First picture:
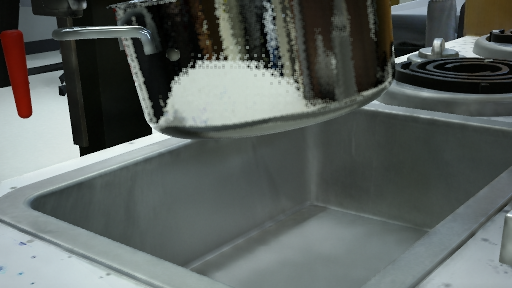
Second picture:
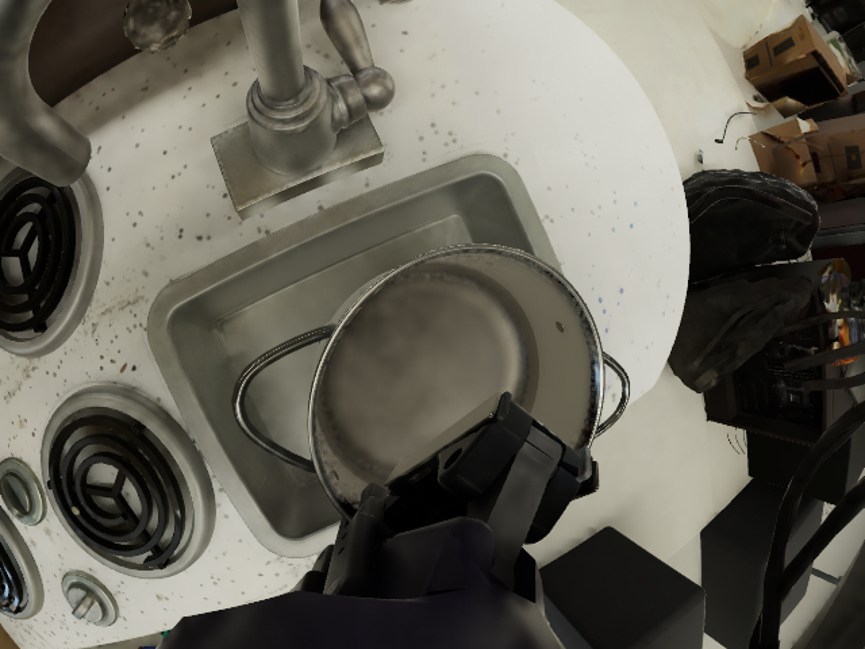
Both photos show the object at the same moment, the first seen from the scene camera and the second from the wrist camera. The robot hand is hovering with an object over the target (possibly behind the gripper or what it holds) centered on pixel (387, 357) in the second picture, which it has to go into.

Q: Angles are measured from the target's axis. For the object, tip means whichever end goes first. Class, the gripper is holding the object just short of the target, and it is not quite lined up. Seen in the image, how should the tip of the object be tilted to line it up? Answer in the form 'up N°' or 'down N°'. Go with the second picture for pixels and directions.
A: down 5°
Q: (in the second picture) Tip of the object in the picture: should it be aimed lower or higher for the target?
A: lower
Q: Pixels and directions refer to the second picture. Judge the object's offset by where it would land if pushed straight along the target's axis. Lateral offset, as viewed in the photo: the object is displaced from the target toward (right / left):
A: Right
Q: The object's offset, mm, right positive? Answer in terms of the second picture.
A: 16.3 mm
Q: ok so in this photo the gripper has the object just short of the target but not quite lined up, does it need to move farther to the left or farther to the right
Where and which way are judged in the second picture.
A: farther to the left
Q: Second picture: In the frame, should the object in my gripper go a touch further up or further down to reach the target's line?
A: up
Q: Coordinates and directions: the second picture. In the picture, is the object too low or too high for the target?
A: It's too low in the picture.
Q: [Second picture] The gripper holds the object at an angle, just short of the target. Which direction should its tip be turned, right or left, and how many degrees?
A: Right, 7 degrees
